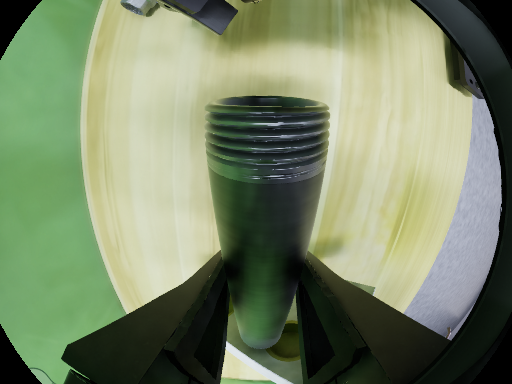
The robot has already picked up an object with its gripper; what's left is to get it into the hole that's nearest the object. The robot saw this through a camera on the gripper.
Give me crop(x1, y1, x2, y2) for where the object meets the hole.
crop(160, 120, 390, 350)
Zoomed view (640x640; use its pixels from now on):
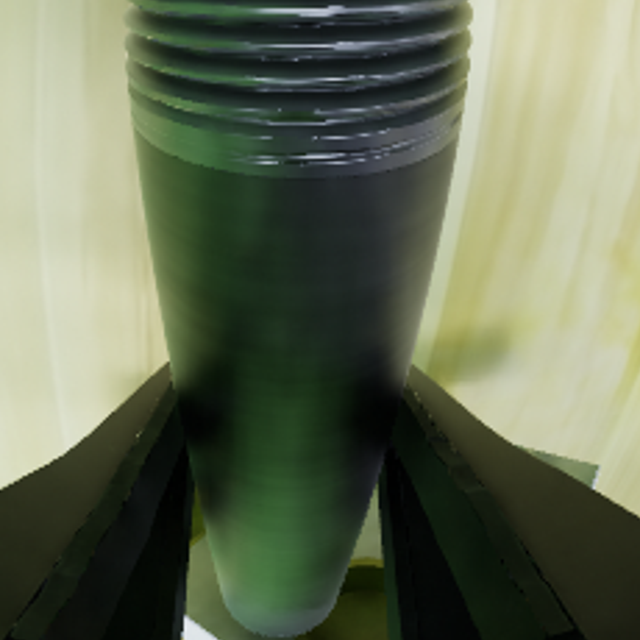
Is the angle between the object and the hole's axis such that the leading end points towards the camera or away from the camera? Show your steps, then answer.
Leading end at [280, 584]
50 mm back along its center line: [283, 511]
If it were straight, that would be at [249, 463]
The difference has a component of 44.7 px towards the camera
At about 3.33 px/mm, that's 44.7 / 3.33 = 13.4 mm
Its back end leans asin(13.4 / 50) = 16° that way, so its leading end points away from the camera
So: Away
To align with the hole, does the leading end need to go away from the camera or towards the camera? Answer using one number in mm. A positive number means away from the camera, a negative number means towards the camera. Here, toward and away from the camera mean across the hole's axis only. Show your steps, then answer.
Leading end at [280, 584], hole at [360, 611]
Gap along the axis ≈ 6.3 mm
Pushed straight in, it lands at [283, 595]
Its miss has a component of 28.7 px away from the camera
Scale that way ≈ 2.87 px/mm
Offset = 28.7 / 2.87 = 10.0 mm
So: -10.0
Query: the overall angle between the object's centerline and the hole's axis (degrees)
17
